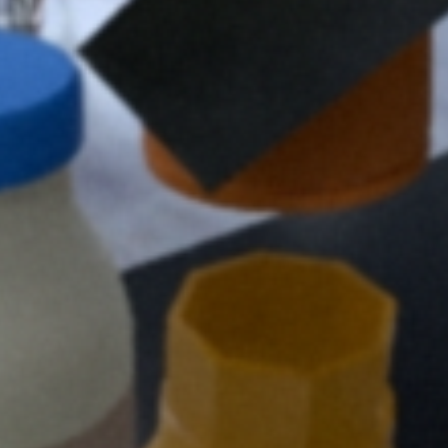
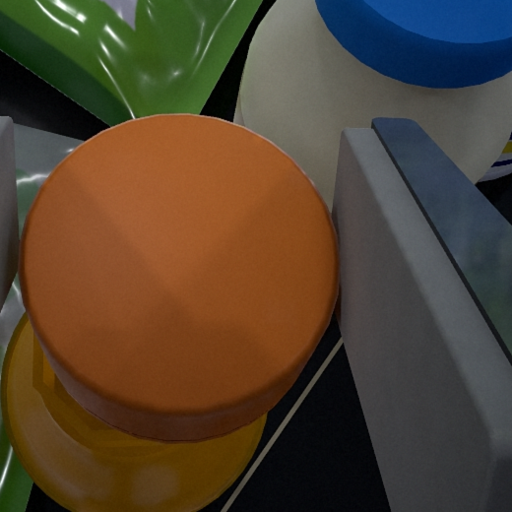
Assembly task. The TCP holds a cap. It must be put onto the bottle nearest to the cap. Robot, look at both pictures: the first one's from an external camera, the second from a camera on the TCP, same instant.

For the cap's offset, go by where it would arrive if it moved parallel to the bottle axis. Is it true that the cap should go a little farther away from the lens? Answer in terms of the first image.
No
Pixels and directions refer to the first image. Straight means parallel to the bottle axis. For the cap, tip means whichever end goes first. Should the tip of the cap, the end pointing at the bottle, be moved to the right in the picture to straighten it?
No
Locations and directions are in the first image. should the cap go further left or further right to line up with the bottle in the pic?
further right
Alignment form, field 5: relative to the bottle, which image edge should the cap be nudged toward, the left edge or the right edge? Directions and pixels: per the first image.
Right edge
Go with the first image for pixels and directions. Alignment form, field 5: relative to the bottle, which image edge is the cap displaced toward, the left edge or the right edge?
Left edge
